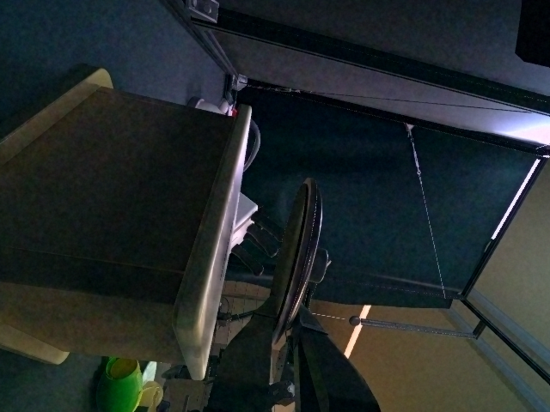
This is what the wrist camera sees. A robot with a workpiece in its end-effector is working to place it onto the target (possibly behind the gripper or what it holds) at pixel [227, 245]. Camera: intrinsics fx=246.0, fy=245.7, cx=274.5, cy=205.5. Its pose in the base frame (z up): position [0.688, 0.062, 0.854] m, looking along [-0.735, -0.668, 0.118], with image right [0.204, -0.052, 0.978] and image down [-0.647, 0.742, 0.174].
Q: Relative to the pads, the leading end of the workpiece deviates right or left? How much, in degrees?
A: left, 89°
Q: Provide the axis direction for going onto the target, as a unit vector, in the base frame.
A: [0.00, 0.00, -1.00]
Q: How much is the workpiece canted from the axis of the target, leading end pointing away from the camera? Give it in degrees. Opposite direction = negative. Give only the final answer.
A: 5
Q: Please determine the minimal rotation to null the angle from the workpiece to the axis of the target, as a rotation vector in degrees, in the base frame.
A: [8, -1, 0]
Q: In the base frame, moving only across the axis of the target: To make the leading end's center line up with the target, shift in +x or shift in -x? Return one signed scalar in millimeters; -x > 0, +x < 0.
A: 1
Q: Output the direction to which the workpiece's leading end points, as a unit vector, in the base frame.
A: [-0.02, -0.13, -0.99]
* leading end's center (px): (284, 254)
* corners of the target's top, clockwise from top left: (253, 102), (235, 224), (203, 382), (199, 324)
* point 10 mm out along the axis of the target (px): (241, 247)
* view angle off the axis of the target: 88°
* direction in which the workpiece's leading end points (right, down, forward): [-0.97, -0.26, -0.01]
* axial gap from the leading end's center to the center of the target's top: 43 mm
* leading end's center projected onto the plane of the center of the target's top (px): (227, 245)
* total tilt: 8°
